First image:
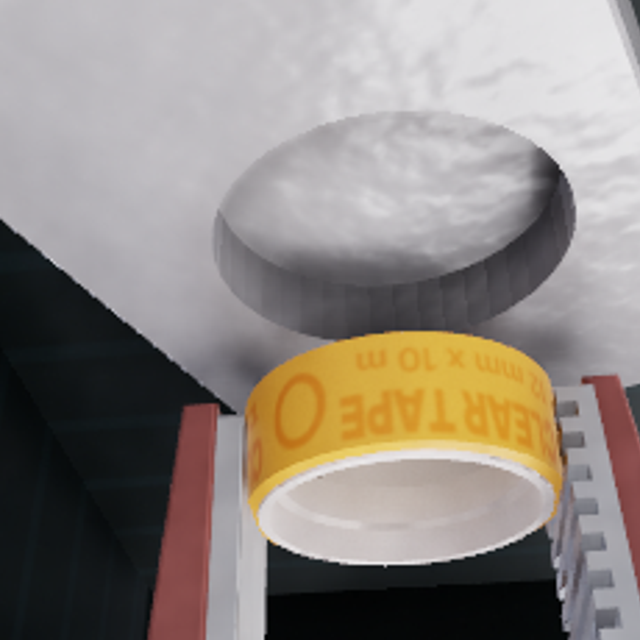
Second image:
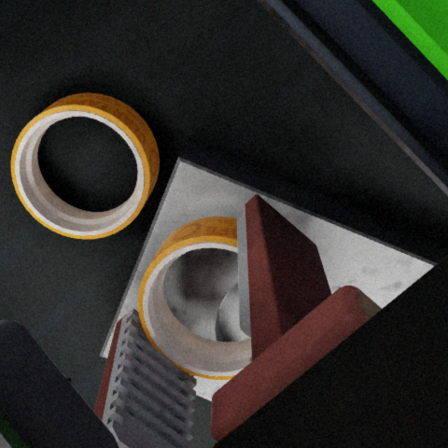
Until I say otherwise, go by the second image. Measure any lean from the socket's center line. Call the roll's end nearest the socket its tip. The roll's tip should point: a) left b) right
a
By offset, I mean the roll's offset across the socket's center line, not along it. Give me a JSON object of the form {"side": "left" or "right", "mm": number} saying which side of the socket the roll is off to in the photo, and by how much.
{"side": "left", "mm": 16.8}
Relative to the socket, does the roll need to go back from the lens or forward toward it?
Back from the lens, 13.1 mm.
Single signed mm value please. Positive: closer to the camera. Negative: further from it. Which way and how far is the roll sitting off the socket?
13.1
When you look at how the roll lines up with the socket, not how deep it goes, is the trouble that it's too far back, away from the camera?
No
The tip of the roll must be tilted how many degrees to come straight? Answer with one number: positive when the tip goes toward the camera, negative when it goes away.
+1.7°
